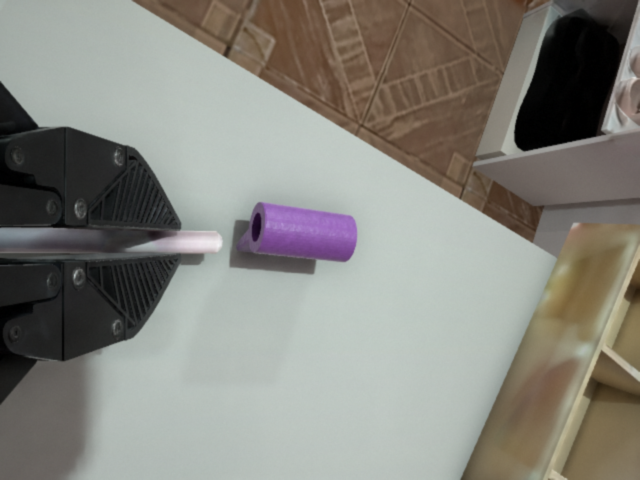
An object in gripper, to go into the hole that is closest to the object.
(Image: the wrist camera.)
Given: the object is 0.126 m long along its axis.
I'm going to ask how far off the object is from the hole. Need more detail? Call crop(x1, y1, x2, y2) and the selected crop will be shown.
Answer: crop(140, 180, 270, 310)
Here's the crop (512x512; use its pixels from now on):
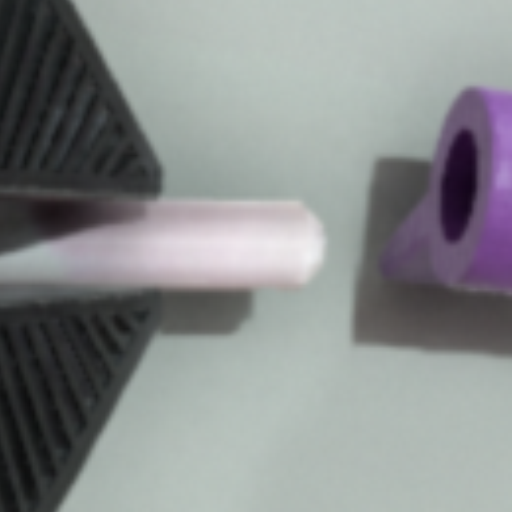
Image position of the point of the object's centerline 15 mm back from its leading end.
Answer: [171, 244]
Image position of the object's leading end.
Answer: [318, 246]
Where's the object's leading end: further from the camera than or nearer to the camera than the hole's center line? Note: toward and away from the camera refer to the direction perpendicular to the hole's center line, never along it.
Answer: further
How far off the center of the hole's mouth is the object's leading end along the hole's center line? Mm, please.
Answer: 13 mm
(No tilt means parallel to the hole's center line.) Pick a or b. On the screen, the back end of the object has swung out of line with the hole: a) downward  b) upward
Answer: a
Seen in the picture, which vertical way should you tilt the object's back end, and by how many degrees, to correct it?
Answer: Up, 6°
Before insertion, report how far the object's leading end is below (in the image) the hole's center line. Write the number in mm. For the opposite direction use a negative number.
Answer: +8
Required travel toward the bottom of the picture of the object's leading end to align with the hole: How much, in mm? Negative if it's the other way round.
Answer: -8
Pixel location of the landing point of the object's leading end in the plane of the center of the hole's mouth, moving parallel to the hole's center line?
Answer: [437, 259]
